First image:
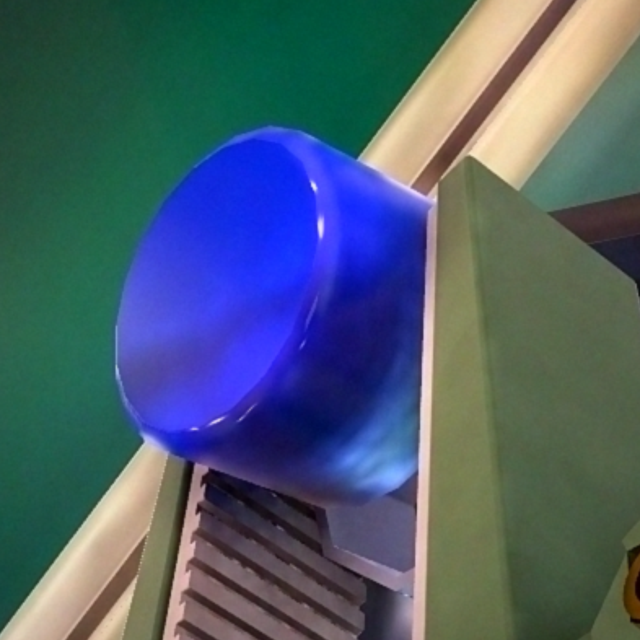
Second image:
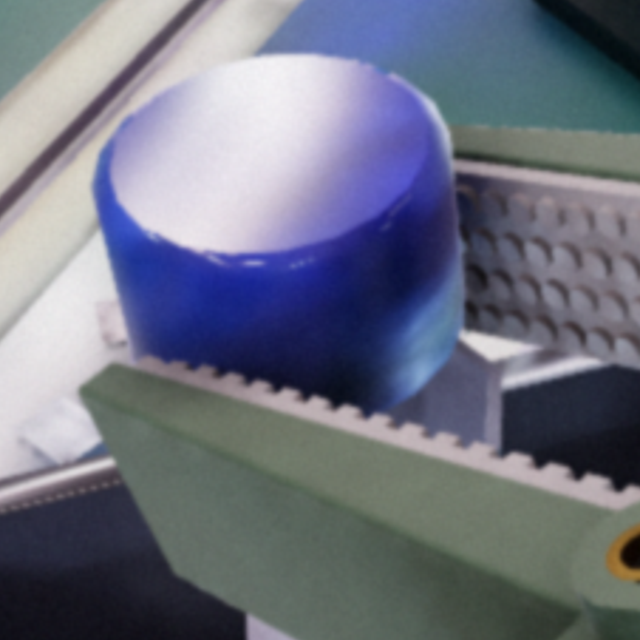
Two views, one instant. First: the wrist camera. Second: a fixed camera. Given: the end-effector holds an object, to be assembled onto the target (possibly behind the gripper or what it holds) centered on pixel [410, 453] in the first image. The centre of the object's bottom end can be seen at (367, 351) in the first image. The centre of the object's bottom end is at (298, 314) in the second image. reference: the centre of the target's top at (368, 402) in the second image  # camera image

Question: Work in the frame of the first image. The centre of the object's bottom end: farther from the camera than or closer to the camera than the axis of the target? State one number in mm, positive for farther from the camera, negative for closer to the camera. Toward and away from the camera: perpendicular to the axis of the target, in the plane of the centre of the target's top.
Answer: 8.2
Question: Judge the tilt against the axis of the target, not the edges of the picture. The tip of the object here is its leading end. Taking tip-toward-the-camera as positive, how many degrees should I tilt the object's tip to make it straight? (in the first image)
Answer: -5.5 degrees
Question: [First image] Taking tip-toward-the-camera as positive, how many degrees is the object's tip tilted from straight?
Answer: 5.5 degrees
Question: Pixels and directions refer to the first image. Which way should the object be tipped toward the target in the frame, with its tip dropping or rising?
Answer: dropping
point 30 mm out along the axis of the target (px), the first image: (211, 360)
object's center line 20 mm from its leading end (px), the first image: (224, 288)
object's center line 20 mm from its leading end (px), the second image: (272, 161)
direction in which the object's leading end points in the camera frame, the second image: [0.05, 0.77, 0.63]
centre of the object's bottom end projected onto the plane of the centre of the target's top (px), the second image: (299, 345)
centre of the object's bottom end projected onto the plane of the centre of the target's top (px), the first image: (391, 363)
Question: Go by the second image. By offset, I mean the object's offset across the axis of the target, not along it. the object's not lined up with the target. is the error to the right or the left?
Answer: to the left
